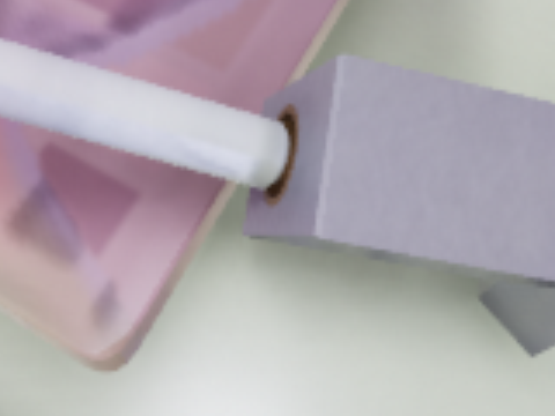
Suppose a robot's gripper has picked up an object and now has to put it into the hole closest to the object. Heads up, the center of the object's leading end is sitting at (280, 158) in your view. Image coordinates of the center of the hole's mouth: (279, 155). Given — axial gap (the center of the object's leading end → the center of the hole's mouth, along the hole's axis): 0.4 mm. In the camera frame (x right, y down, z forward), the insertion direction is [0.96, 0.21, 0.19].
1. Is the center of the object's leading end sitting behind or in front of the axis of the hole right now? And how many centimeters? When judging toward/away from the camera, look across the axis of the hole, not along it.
In front, 0.18 cm
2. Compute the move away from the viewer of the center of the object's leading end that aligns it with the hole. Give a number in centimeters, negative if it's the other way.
0.18
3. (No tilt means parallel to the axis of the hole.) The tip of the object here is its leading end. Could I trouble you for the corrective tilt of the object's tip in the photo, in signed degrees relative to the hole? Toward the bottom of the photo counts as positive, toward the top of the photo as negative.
-4°
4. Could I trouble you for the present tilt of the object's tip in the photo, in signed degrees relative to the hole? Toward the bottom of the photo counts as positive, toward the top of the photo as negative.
+4°
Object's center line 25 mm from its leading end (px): (48, 91)
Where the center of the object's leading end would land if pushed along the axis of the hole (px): (284, 158)
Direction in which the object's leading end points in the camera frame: [0.94, 0.28, 0.20]
